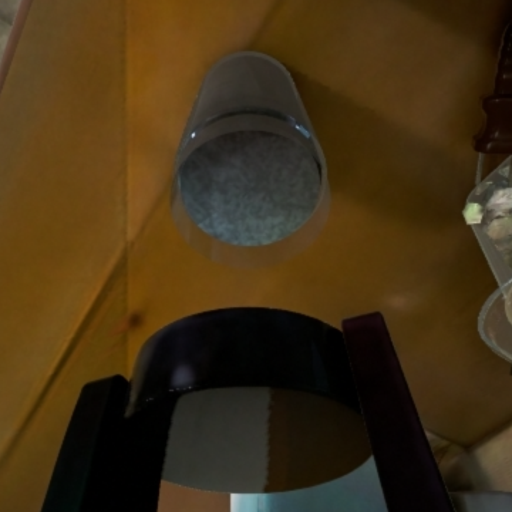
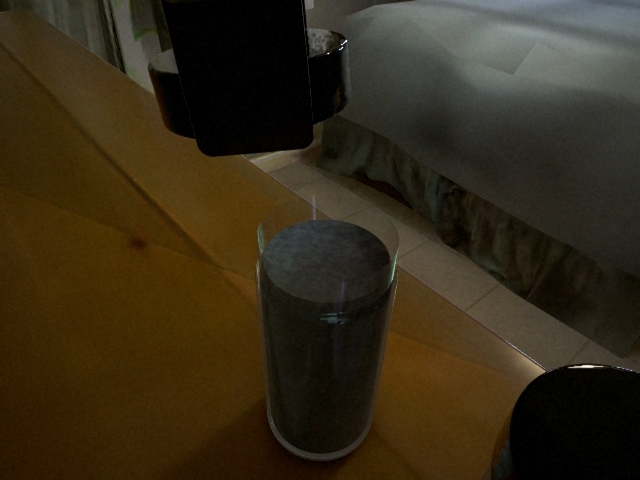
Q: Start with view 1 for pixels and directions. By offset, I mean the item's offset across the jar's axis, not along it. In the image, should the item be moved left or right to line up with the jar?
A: Right

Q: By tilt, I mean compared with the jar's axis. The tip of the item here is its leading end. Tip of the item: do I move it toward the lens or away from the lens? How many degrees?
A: Away from the lens, 7.6°

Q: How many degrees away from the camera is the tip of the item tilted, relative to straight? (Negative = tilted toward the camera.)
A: -7.6°

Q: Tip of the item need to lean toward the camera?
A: No

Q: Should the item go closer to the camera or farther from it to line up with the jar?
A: Closer

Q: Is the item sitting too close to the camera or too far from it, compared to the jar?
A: Too far

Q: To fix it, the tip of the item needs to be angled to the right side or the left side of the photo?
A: It needs to be angled to the left side.
